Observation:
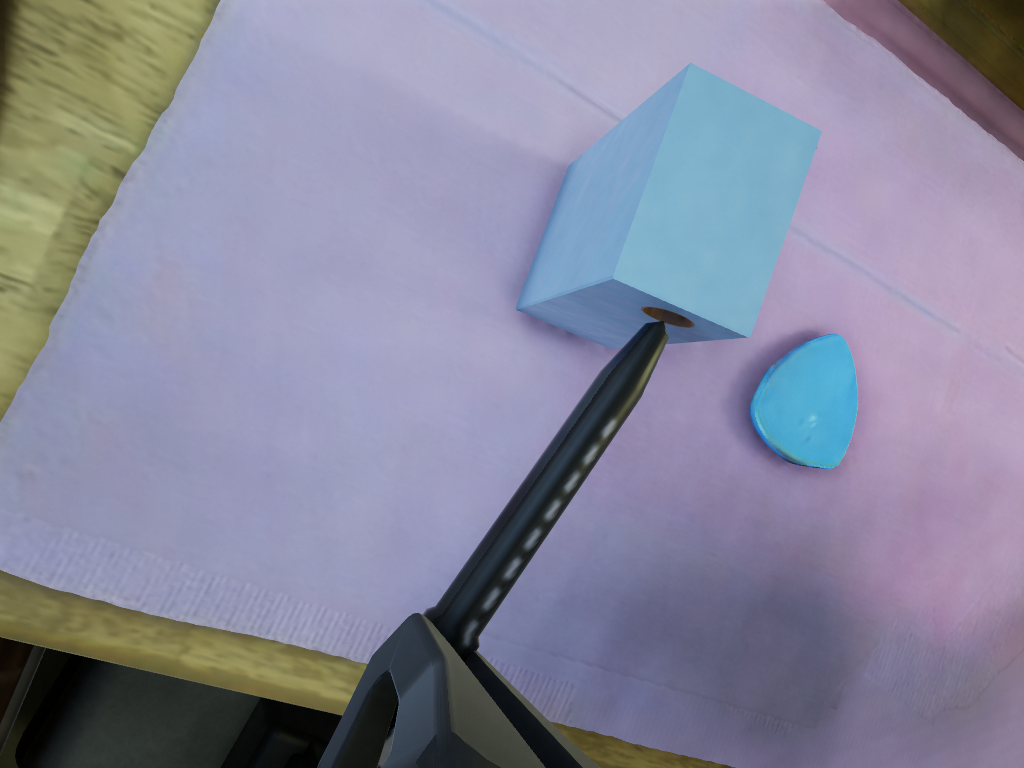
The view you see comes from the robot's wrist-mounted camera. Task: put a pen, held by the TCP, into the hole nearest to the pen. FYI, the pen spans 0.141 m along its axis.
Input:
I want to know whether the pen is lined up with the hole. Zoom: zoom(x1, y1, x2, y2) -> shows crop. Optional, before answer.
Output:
zoom(500, 250, 740, 490)
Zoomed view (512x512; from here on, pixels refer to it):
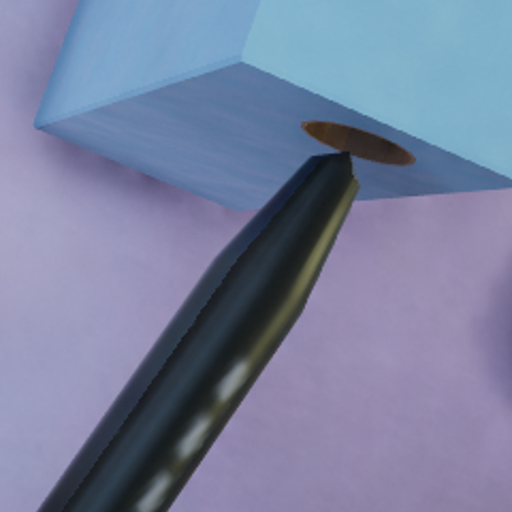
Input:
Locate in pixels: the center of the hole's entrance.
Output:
[357, 143]
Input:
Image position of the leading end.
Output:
[349, 151]
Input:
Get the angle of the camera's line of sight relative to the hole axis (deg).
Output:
78°
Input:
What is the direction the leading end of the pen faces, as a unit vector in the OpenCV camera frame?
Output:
[0.57, -0.81, 0.13]
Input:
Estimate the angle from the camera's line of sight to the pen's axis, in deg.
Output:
73°
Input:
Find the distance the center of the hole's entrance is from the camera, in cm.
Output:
17.8 cm
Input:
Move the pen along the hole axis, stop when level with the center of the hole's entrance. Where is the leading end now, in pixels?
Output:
[357, 129]
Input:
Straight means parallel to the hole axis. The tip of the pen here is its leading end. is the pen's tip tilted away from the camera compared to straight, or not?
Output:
yes
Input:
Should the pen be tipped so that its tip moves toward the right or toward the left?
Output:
Its tip should move toward the left.
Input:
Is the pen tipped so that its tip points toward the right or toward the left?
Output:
Its tip points toward the right.
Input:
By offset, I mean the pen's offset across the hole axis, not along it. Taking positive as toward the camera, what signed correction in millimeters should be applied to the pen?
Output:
-5.9 mm
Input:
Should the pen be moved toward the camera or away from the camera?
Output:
away from the camera
